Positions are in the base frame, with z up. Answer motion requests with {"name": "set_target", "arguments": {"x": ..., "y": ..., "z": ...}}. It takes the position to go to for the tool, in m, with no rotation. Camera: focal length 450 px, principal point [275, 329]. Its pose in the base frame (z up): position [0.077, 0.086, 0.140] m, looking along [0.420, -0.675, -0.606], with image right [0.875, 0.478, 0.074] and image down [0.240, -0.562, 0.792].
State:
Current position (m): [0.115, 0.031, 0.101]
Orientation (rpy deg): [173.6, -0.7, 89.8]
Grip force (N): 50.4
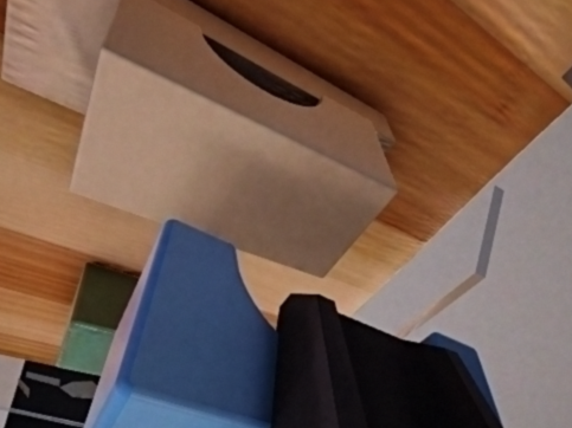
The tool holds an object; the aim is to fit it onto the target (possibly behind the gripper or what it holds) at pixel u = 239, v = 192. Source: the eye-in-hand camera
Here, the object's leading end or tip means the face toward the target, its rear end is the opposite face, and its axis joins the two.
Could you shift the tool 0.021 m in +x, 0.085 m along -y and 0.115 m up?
{"name": "set_target", "arguments": {"x": 0.136, "y": -0.054, "z": 0.216}}
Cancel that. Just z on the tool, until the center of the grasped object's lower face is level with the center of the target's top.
{"name": "set_target", "arguments": {"x": 0.115, "y": 0.031, "z": 0.071}}
